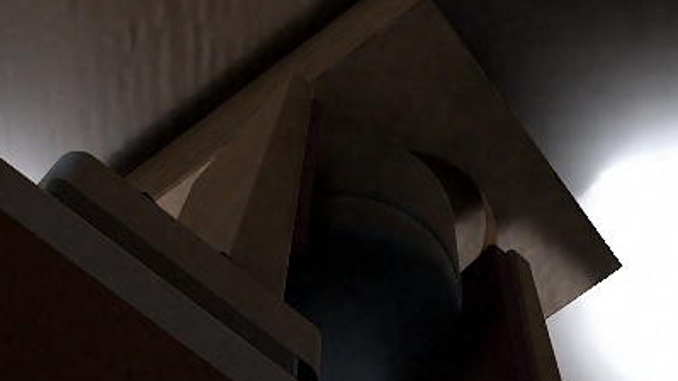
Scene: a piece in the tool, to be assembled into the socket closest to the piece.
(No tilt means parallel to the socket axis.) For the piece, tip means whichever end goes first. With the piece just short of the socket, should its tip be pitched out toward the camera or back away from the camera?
Back away from the camera
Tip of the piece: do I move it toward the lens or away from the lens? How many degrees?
Away from the lens, 7°
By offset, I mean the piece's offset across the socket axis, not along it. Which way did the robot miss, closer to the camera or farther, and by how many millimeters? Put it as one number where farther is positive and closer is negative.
-11 mm
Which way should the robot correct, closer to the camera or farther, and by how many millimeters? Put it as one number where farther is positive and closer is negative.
+11 mm
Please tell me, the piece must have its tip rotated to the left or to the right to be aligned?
To the left.
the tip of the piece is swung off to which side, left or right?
right
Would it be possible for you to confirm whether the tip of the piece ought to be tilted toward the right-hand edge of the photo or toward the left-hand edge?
It ought to be tilted toward the left-hand edge.
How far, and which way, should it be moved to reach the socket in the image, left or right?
7 mm right
